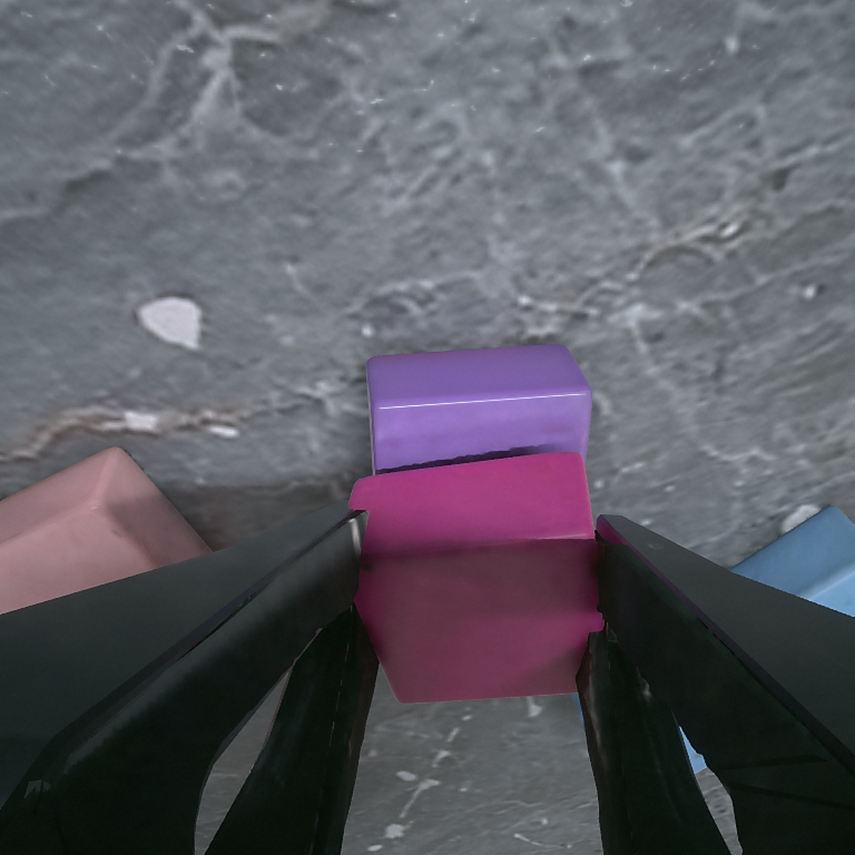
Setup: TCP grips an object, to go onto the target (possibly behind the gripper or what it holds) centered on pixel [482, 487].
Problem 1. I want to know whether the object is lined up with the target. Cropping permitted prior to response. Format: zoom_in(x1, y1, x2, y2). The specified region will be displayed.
zoom_in(280, 290, 750, 760)
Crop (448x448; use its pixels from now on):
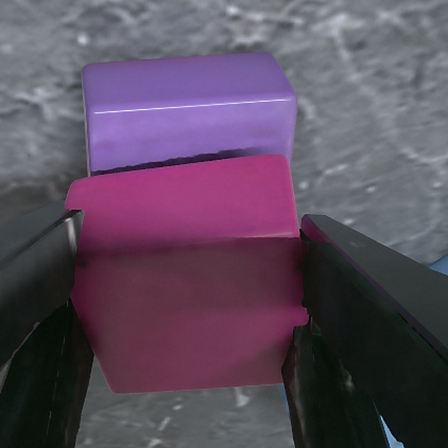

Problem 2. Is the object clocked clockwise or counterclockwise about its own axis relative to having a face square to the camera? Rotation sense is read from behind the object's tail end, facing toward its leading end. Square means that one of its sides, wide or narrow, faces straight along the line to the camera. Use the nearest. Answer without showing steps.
Counterclockwise

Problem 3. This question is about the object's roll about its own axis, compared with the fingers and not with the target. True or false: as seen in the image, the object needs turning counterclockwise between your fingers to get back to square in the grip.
False

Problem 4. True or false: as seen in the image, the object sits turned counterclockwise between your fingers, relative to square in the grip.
True

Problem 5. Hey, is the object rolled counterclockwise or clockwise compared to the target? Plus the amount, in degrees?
Counterclockwise, 12 degrees

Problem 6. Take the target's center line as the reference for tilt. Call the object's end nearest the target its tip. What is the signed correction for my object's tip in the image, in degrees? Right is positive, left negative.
-12°

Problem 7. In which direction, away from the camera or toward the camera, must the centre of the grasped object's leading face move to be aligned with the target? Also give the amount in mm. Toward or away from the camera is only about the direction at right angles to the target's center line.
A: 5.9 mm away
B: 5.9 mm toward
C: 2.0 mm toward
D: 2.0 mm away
B

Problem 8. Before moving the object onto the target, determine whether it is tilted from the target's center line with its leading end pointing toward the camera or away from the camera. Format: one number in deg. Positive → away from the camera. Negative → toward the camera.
-3
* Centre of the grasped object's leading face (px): (195, 241)
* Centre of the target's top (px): (192, 188)
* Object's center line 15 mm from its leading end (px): (193, 323)
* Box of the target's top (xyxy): [85, 93, 302, 271]
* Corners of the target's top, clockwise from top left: (85, 109), (302, 93), (283, 254), (95, 271)
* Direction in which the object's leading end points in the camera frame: [0.08, -0.60, 0.80]
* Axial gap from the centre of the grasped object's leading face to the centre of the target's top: 4.8 mm
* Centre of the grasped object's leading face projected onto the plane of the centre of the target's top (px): (189, 220)
